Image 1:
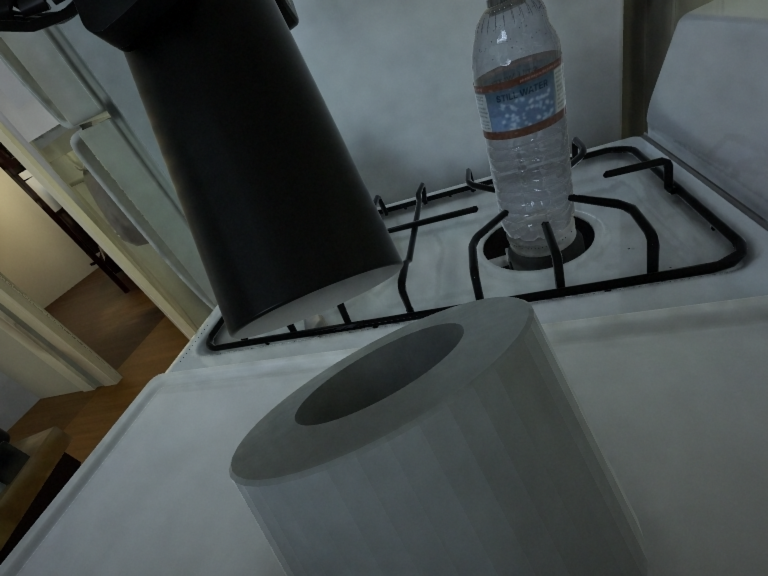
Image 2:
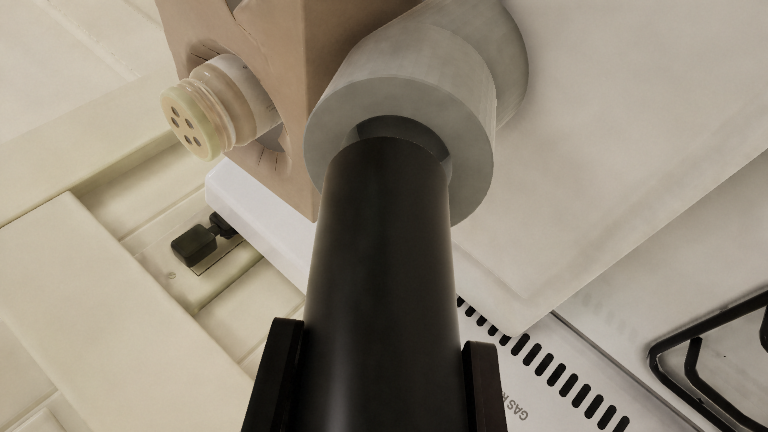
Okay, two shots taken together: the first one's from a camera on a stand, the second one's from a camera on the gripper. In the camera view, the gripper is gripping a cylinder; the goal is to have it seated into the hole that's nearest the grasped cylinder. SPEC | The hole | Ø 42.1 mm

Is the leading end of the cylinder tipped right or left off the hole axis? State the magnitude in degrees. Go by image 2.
Left, 9.3°
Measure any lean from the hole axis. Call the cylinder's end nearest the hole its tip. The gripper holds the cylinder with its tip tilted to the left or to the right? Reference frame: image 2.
The tip is tilted to the left.
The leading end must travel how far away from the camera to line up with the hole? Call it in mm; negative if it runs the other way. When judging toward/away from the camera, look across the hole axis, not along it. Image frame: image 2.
4.6
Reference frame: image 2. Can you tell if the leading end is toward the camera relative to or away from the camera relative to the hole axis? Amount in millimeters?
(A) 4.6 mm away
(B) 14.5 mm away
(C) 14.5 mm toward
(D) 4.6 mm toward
D
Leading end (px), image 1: (322, 303)
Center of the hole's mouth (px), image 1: (379, 367)
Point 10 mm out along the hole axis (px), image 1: (358, 329)
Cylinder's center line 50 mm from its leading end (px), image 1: (241, 115)
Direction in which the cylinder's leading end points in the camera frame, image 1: [0.41, 0.91, -0.10]
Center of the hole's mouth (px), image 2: (394, 166)
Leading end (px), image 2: (385, 186)
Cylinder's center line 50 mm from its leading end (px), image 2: (379, 310)
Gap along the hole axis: 18.8 mm
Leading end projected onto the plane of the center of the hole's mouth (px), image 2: (395, 155)
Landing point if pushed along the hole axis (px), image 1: (361, 376)
